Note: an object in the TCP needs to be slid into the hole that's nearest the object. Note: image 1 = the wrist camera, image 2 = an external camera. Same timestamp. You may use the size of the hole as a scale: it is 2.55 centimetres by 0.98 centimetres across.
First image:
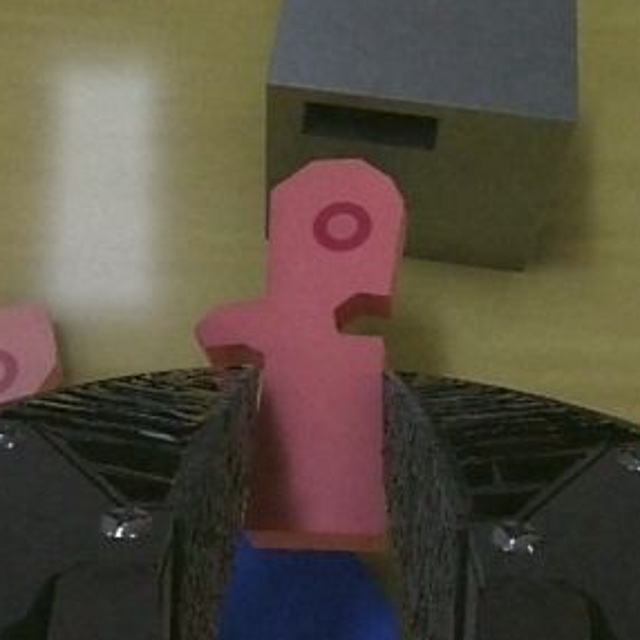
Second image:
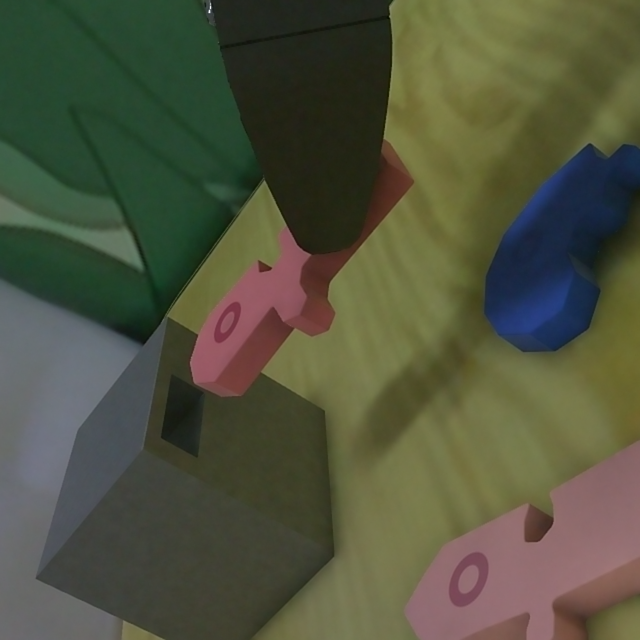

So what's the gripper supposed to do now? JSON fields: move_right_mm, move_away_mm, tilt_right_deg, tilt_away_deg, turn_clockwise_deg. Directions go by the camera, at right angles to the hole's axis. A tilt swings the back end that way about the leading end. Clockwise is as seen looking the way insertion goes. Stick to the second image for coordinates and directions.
{"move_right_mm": 1.5, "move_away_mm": 4.8, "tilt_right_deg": 1, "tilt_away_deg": -3, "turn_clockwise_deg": 9}
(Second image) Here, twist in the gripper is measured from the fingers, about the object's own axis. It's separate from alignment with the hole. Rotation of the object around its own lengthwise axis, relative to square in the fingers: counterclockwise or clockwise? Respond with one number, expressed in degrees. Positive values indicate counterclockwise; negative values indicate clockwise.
8
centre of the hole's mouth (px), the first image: (369, 126)
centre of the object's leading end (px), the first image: (340, 170)
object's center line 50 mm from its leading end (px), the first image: (320, 437)
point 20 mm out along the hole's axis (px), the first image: (358, 213)
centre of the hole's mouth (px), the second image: (184, 414)
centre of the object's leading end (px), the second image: (204, 379)
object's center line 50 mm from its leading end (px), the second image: (342, 210)
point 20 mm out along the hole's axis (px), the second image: (232, 355)
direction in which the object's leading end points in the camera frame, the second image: [-0.61, 0.72, 0.34]
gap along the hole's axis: 0.0134 m
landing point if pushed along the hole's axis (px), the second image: (172, 418)
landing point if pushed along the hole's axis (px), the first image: (348, 113)
